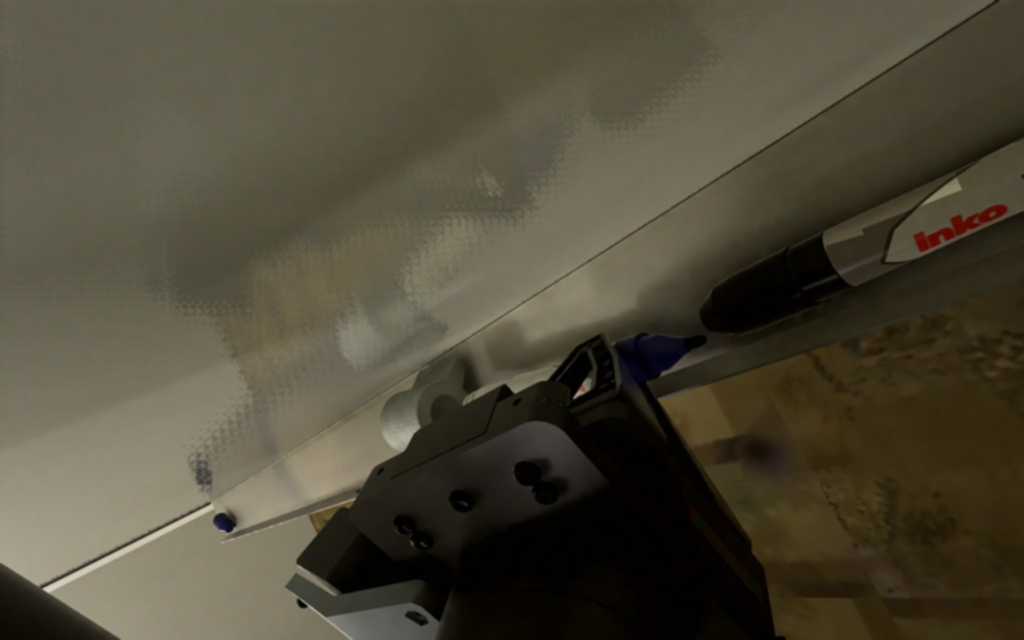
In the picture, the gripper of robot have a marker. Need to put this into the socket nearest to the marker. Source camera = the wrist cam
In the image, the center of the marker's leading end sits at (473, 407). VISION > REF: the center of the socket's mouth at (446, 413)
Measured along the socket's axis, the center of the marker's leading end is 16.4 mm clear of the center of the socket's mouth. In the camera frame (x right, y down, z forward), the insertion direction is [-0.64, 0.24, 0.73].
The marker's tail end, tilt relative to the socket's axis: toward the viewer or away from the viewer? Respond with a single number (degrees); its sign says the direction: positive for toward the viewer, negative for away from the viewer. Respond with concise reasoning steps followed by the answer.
Leading end at (473, 407)
50 mm back along its center line: (543, 386)
If it were straight, that would be at (541, 392)
The difference has a component of 3.3 px away from the viewer
At about 1.69 px/mm, that's 3.3 / 1.69 = 2.0 mm
Its tail end leans asin(2.0 / 50) = 2° that way, so its leading end points toward the viewer
Final answer: -2

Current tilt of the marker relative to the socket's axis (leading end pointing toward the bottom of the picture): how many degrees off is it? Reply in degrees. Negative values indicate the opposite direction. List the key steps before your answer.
Leading end at (473, 407)
50 mm back along its center line: (543, 386)
If it were straight, that would be at (541, 392)
The difference has a component of 5.4 px toward the top of the picture
At about 2.37 px/mm, that's 5.4 / 2.37 = 2.3 mm
Its tail end leans asin(2.3 / 50) = 3° that way, so its leading end points toward the bottom of the picture
Final answer: +3

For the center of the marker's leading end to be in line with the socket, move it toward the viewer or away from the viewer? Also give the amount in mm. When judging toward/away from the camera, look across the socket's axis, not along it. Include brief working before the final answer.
Leading end at (473, 407), socket at (446, 413)
Gap along the axis ≈ 16.4 mm
Pushed straight in, it lands at (454, 411)
Its miss has a component of 8.1 px away from the viewer
Scale that way ≈ 1.64 px/mm
Offset = 8.1 / 1.64 = 4.9 mm
Final answer: 4.9 mm toward

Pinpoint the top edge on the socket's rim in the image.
(442, 394)

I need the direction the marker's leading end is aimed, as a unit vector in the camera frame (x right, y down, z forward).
[-0.65, 0.29, 0.70]
